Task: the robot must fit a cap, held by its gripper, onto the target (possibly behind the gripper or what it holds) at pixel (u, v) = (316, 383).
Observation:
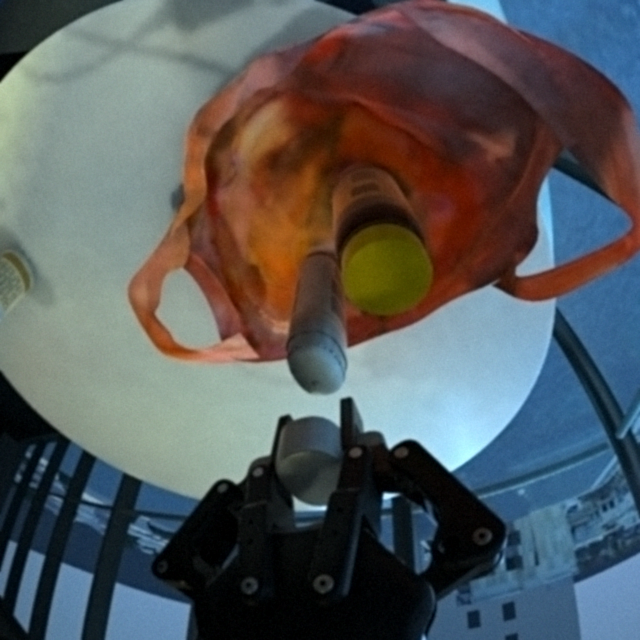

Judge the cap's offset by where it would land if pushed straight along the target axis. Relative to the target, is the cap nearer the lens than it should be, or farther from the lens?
Farther

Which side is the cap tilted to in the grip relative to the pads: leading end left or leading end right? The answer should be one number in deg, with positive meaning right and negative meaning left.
-2

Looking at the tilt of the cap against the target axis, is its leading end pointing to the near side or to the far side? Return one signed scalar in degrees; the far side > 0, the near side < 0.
17

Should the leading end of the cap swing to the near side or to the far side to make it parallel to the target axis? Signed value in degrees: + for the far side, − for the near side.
-17

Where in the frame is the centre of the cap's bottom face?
(317, 449)

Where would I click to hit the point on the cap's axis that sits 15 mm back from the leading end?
(316, 472)

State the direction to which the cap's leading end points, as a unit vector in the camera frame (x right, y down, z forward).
[0.02, -0.40, 0.92]

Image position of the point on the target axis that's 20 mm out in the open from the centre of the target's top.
(314, 414)

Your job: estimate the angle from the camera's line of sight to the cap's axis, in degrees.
46

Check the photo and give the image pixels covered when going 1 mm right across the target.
1.9

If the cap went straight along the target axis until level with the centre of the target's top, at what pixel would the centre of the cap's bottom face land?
(320, 393)

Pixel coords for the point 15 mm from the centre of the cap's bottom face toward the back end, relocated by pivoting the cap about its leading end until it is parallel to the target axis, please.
(316, 476)
